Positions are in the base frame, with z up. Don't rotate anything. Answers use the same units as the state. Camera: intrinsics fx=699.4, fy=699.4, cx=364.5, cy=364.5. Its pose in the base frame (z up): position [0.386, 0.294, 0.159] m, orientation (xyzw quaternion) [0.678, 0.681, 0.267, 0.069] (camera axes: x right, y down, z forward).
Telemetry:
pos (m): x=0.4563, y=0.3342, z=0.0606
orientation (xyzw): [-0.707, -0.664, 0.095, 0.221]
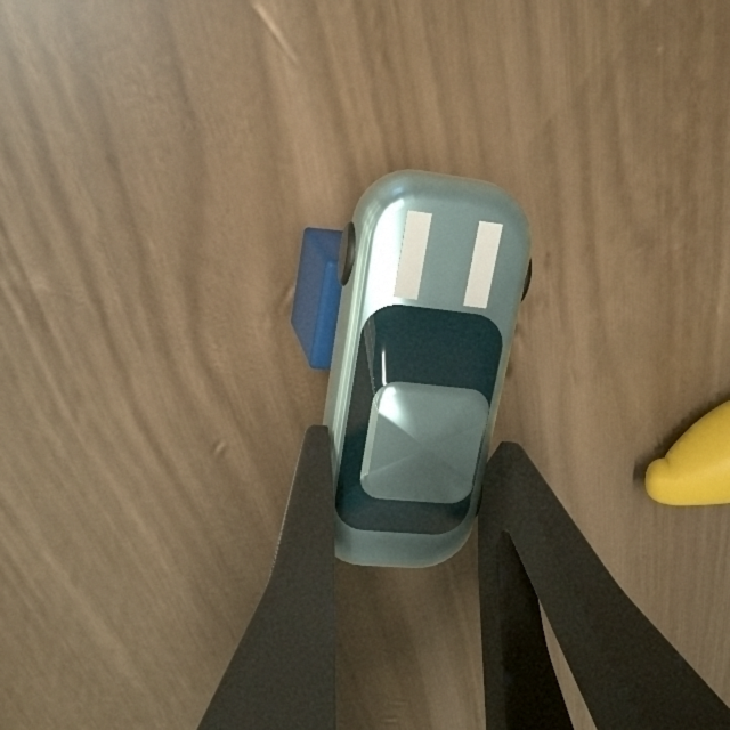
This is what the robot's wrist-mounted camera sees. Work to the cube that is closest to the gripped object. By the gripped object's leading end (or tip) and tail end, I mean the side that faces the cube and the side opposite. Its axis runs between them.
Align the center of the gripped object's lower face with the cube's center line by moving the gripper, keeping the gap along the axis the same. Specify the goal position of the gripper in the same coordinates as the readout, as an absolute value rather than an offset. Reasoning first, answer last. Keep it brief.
Now at x=0.4563, y=0.3342, z=0.0606
Move by x=-0.0002, y=0.0001, z=0.0000
x: 0.4563 - 0.0002 = 0.4561
y: 0.3342 + 0.0001 = 0.3343
z: 0.0606 + 0.0000 = 0.0606
Final answer: x=0.4561, y=0.3343, z=0.0606
